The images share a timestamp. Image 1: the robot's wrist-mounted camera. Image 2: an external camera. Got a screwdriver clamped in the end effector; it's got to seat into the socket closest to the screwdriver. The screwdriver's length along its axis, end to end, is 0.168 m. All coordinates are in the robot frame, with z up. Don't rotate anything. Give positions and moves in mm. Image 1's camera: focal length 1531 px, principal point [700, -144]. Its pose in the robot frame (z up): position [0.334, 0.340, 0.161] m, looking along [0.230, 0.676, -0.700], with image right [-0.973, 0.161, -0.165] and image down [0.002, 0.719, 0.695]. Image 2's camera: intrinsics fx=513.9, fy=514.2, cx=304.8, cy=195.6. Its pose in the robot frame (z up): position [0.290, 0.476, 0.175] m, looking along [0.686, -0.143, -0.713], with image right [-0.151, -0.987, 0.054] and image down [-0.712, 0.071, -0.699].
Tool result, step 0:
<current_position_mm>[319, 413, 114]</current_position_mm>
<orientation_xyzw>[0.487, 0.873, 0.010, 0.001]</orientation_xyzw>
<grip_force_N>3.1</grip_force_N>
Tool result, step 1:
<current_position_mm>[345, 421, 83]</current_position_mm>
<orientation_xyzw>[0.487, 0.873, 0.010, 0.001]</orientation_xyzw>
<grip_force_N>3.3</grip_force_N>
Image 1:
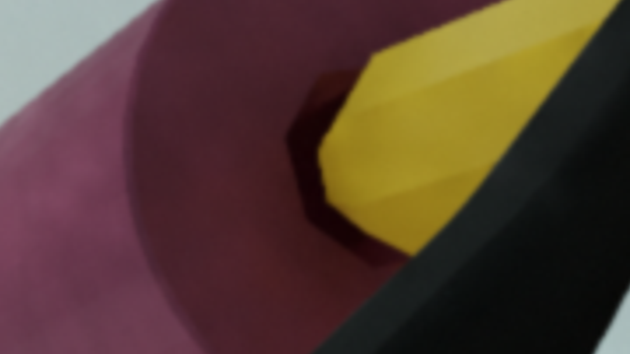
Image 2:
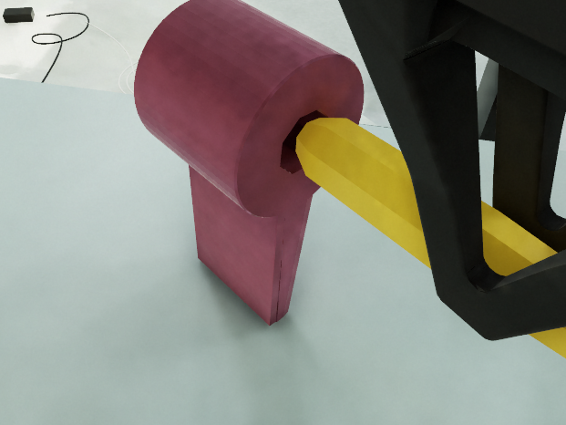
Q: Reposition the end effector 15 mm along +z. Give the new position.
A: [345, 421, 98]
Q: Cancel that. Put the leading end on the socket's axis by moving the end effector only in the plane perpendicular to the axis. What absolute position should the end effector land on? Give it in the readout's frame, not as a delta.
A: [344, 422, 81]
